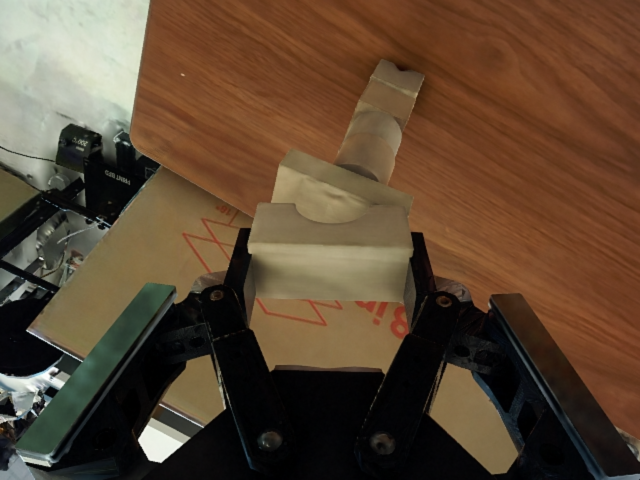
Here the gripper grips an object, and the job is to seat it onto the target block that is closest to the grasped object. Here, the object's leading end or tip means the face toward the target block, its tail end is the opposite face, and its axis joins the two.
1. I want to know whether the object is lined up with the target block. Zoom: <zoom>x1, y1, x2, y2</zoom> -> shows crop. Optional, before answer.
<zoom>200, 90, 480, 370</zoom>
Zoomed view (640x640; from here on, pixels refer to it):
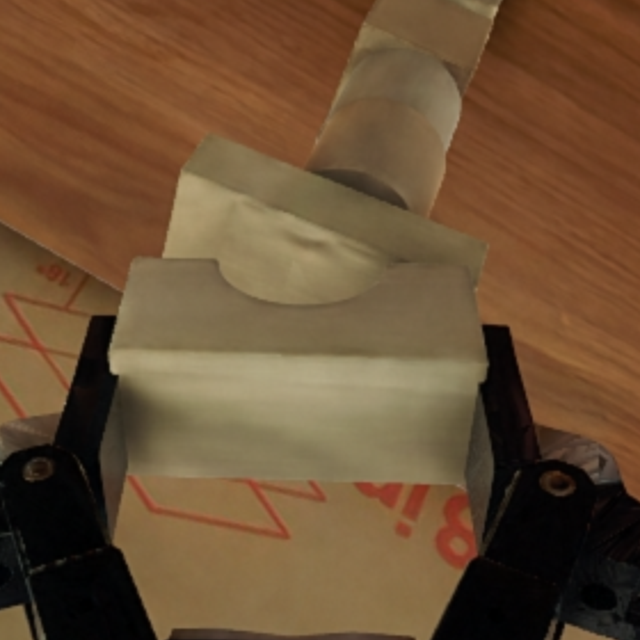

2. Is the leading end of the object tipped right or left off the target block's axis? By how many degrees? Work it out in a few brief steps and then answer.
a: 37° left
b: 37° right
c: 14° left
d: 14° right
Leading end at [299, 321]
20 mm back along its center line: [297, 390]
If it were straight, that would be at [266, 391]
The difference has a component of 27.0 px right
At about 5.73 px/mm, that's 27.0 / 5.73 = 4.7 mm
Its tail end leans asin(4.7 / 20) = 14° that way, so its leading end points left
So: c

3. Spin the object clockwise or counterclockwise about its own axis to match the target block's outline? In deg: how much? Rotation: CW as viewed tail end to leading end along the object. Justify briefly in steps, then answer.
Across its leading end, its midline runs from [137, 317] to [462, 325]
Matched to the target block, that would run from [139, 284] to [453, 357]
So it's rolled about 14° counterclockwise
So: 14° clockwise

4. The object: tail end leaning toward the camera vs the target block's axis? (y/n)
yes

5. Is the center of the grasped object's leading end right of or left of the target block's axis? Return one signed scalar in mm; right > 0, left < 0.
1.6
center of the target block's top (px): [308, 283]
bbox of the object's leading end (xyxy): [132, 254, 471, 383]
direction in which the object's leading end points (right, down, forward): [0.04, -0.61, 0.79]
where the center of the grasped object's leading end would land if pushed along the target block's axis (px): [316, 285]
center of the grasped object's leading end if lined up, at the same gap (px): [290, 319]
